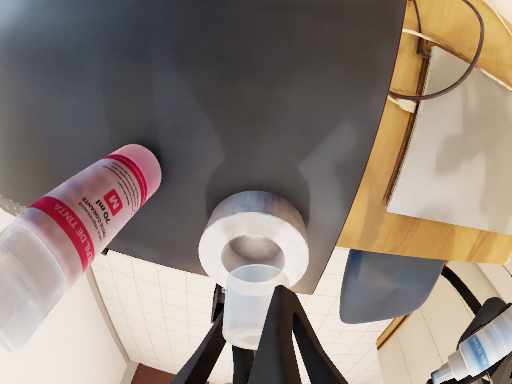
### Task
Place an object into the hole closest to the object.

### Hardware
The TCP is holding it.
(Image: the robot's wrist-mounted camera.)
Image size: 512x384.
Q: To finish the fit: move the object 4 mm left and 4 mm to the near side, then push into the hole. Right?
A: No. Swing the object's back end 4° left and 10° to the near side, pivoting on its leading end. Then make that move, and guide it straight in.
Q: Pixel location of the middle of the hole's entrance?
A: (252, 260)
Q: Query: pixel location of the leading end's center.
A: (257, 282)
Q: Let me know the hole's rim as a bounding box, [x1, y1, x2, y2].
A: [221, 234, 285, 282]
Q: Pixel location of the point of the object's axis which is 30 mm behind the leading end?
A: (256, 331)
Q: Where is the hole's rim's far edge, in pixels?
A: (250, 282)
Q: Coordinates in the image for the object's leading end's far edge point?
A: (255, 298)
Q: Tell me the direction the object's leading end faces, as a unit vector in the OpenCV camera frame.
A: [0.03, -0.58, 0.81]
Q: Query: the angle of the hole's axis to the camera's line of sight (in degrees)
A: 42°
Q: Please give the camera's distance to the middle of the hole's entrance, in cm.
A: 15.3 cm
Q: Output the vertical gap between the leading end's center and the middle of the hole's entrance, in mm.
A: 15 mm
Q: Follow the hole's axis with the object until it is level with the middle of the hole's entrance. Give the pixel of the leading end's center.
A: (259, 265)
